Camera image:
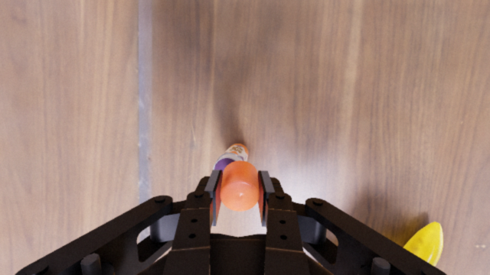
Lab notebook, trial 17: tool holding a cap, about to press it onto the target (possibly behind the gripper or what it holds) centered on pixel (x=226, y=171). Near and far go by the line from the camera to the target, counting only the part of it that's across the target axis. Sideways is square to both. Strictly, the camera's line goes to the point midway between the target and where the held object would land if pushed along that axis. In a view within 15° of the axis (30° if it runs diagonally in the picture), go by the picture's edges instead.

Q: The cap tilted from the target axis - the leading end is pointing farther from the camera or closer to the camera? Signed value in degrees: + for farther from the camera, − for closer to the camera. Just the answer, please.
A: -16

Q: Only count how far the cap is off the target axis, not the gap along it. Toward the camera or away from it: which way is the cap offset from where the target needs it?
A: Toward

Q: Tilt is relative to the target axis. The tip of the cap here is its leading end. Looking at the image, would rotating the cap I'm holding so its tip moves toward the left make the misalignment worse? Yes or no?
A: Yes

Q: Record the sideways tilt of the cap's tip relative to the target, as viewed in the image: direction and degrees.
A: Left, 12°
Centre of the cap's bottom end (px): [240, 175]
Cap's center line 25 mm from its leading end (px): [239, 197]
